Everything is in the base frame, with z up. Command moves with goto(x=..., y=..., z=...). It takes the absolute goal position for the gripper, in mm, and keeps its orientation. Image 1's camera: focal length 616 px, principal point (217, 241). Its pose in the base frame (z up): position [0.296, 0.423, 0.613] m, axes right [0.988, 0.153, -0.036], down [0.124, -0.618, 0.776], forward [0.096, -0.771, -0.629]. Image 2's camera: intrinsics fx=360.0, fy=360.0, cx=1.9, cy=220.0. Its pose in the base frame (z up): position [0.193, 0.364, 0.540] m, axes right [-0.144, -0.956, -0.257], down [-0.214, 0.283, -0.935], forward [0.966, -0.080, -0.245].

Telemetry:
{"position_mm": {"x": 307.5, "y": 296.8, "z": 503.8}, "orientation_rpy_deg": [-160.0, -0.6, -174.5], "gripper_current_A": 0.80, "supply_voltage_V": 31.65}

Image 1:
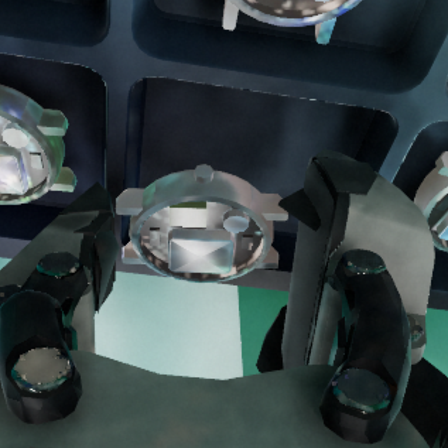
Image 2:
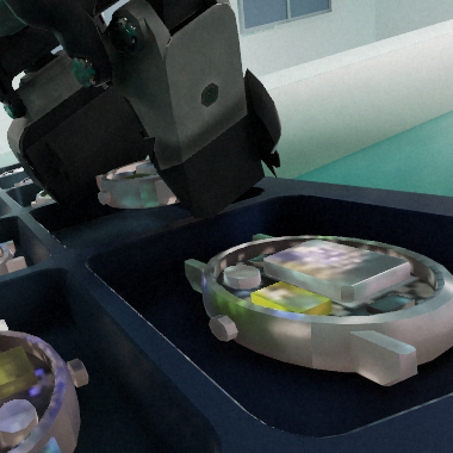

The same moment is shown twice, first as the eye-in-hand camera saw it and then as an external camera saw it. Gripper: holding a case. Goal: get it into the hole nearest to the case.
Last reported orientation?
[-160.0, -0.6, -174.5]
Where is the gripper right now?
{"x": 307.5, "y": 296.8, "z": 503.8}
